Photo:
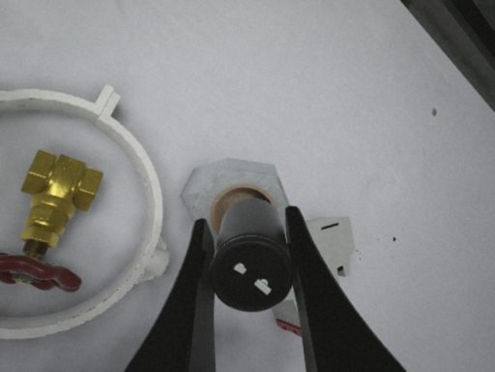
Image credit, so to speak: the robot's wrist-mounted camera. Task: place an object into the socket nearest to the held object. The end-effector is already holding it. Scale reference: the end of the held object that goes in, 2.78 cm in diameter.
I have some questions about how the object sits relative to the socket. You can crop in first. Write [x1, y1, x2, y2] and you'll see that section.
[190, 140, 340, 290]
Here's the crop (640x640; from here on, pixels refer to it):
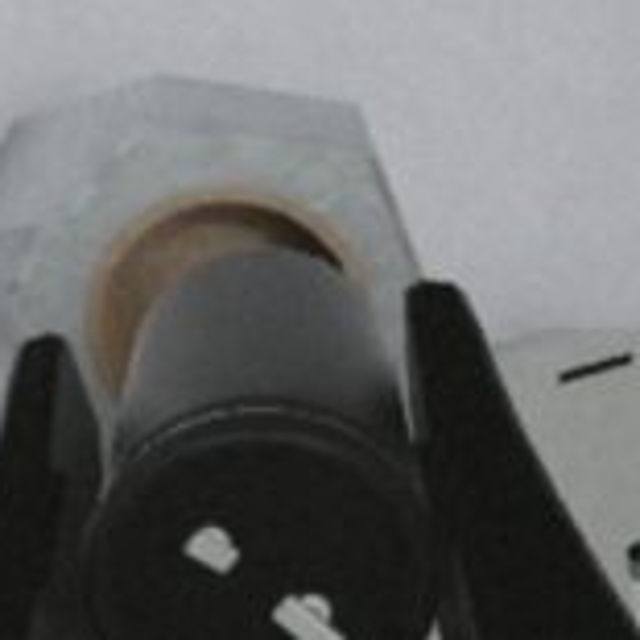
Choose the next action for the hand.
Move the object 4.1 mm left and 3.2 mm away from the camera. Then slide it straight in.
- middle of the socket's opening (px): [228, 324]
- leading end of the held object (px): [263, 365]
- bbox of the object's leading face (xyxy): [135, 243, 390, 481]
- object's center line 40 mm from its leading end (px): [261, 562]
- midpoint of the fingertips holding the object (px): [253, 343]
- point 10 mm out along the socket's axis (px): [226, 358]
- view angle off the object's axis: 23 deg
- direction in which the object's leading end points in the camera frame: [0.02, -0.29, 0.96]
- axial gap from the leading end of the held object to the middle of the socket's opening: 18.7 mm
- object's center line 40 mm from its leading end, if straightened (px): [260, 568]
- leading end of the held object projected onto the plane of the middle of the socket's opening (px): [263, 300]
